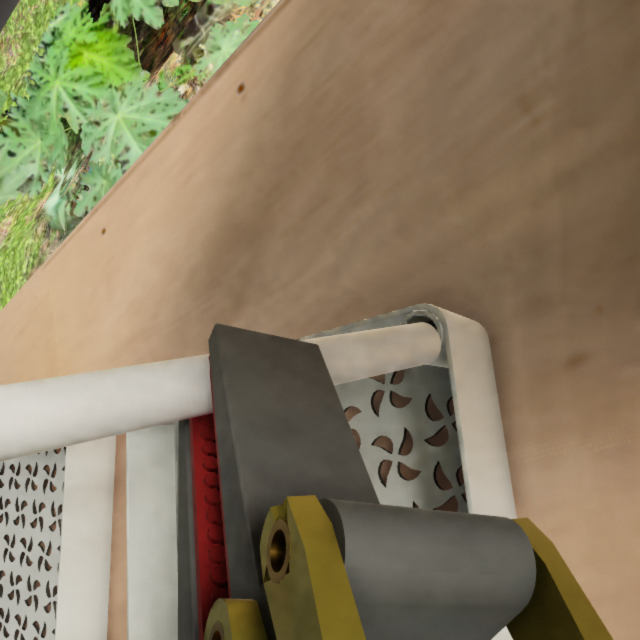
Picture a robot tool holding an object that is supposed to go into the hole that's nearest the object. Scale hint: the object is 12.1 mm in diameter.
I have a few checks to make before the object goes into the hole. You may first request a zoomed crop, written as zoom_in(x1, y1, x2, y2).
zoom_in(340, 250, 500, 410)
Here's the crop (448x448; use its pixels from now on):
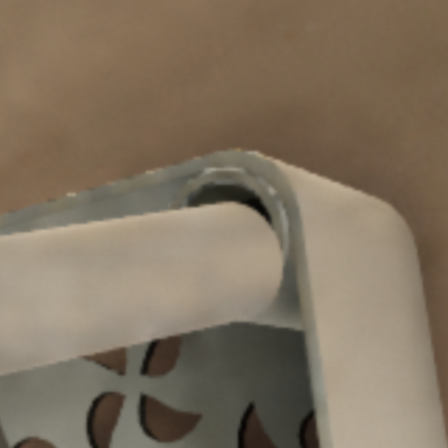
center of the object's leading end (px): x=235, y=260
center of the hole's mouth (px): x=220, y=241
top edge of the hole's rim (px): x=232, y=183
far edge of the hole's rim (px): x=172, y=231
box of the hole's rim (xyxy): [171, 183, 270, 299]
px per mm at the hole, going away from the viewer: 8.0
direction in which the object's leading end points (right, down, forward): [0.72, -0.09, 0.69]
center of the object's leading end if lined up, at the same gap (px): x=208, y=238
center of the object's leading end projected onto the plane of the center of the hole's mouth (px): x=246, y=262
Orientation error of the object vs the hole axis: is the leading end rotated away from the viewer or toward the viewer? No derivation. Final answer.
toward
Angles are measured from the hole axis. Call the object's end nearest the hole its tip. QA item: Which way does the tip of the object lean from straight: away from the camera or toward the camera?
The tip leans 2° toward the camera.
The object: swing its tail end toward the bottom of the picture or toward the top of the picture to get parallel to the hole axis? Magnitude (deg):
13° up
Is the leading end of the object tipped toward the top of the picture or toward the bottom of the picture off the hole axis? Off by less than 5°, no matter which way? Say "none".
up
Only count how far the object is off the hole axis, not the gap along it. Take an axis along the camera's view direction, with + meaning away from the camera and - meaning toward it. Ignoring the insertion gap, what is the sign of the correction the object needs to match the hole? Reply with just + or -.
+
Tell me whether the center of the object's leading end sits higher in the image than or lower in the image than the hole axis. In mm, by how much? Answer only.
2 mm lower
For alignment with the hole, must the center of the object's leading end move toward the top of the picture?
yes
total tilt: 13°
